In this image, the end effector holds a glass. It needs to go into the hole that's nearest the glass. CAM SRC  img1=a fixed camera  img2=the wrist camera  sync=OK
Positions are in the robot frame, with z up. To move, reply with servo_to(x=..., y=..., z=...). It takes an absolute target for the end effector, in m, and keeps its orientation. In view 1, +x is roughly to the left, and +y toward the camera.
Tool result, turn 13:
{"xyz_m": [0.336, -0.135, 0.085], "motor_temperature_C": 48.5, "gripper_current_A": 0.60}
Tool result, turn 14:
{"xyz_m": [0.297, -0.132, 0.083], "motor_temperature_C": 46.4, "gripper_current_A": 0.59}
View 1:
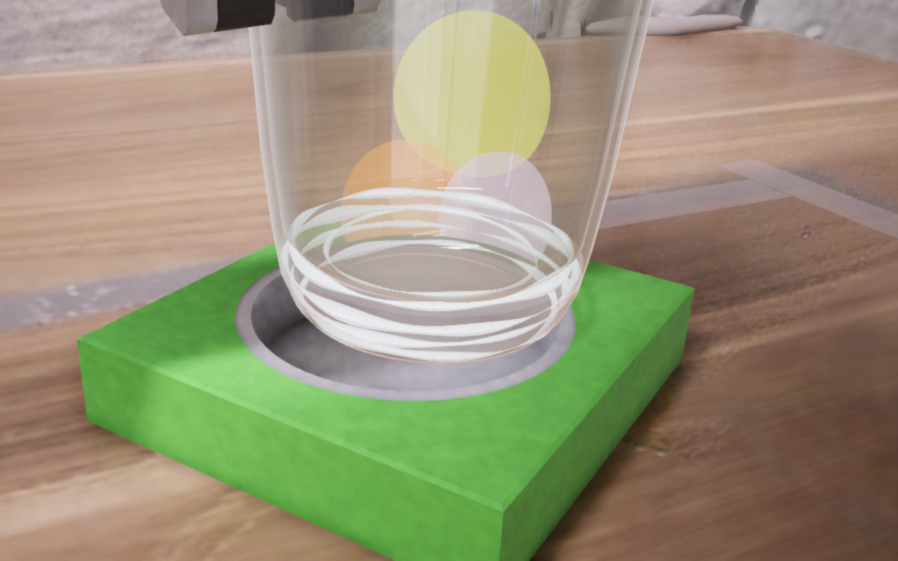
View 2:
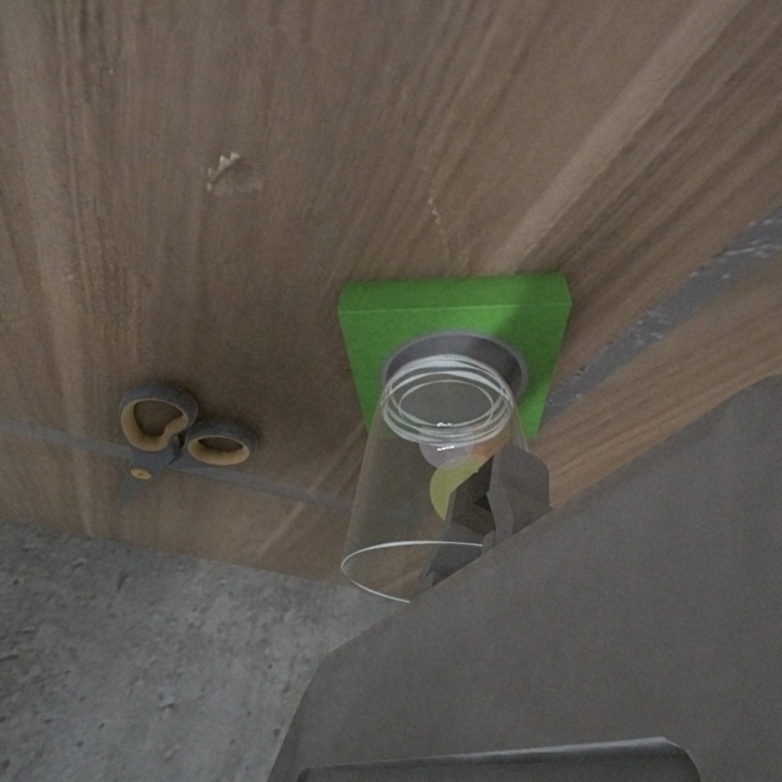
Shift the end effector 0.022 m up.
servo_to(x=0.297, y=-0.132, z=0.105)
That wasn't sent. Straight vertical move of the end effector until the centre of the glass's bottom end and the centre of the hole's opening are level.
servo_to(x=0.297, y=-0.132, z=0.081)
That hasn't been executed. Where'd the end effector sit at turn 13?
[0.336, -0.135, 0.085]
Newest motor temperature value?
46.4 C
